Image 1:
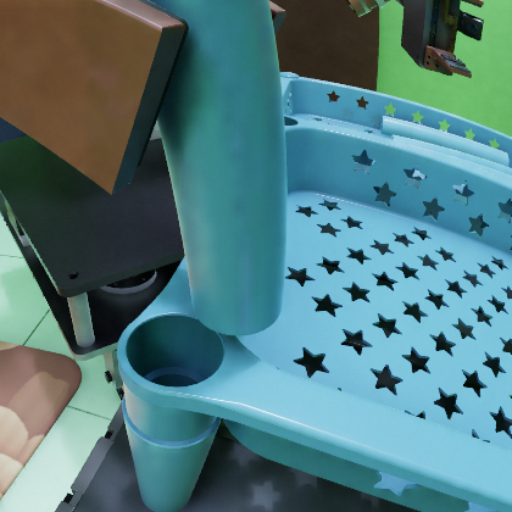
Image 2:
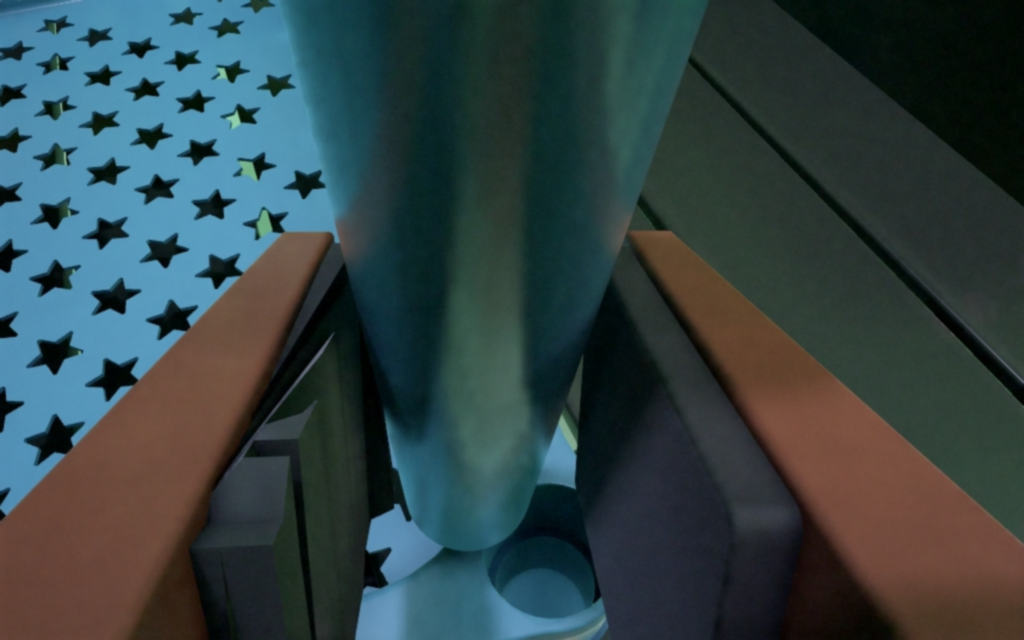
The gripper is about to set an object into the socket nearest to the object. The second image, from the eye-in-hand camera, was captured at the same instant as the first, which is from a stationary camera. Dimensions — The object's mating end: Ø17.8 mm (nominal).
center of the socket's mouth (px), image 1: (175, 346)
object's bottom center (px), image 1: (237, 307)
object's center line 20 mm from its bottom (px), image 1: (232, 214)
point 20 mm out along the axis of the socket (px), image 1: (175, 262)
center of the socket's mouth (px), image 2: (549, 546)
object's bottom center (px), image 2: (468, 490)
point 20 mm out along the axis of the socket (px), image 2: (557, 489)
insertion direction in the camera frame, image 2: [0.00, 0.60, 0.80]
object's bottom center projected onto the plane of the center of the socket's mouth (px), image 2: (470, 507)
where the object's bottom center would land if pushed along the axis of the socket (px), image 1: (234, 330)
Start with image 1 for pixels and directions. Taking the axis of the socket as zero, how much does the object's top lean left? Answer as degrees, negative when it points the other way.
7
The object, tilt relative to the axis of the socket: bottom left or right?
right
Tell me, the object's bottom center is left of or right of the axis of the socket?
right
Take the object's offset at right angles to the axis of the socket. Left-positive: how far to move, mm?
11.6 mm
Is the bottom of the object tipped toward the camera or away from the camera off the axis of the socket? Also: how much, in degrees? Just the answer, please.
0 degrees
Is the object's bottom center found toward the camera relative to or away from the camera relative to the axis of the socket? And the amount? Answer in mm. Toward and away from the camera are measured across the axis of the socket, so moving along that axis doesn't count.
6.2 mm away
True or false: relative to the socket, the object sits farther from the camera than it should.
True
